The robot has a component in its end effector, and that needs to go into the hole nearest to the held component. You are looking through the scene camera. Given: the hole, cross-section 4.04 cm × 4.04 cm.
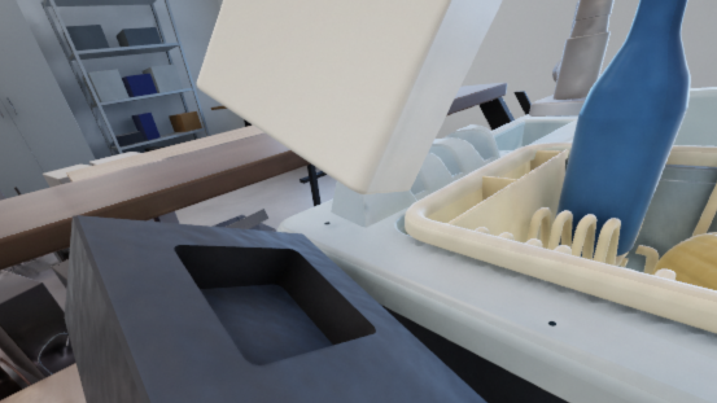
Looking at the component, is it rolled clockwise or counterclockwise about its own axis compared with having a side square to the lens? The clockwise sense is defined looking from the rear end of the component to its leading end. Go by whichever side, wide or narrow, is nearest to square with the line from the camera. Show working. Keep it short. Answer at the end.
Across its leading end, its midline runs from (253, 110) to (391, 194)
Square to the camera, that would run from (234, 107) to (393, 188)
So it's rolled about 26° clockwise
Answer: clockwise

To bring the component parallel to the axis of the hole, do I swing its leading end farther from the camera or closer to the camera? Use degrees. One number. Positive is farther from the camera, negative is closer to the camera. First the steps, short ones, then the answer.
Leading end at (317, 149)
20 mm back along its center line: (365, 40)
If it were straight, that would be at (363, 39)
The difference has a component of 0.6 px closer to the camera
At about 1.22 px/mm, that's 0.6 / 1.22 = 0.5 mm
Its rear end leans asin(0.5 / 20) = 1° that way, so its leading end points farther from the camera
Answer: -1

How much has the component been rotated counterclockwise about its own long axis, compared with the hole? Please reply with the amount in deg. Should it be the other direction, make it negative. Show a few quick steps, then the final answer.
Across its leading end, its midline runs from (253, 110) to (391, 194)
Matched to the hole, that would run from (273, 118) to (376, 192)
So it's rolled about 20° counterclockwise
Answer: +20
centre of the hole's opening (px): (279, 290)
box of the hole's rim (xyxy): [170, 244, 380, 368]
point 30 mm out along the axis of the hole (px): (329, 178)
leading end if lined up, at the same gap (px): (338, 159)
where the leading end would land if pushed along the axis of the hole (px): (262, 283)
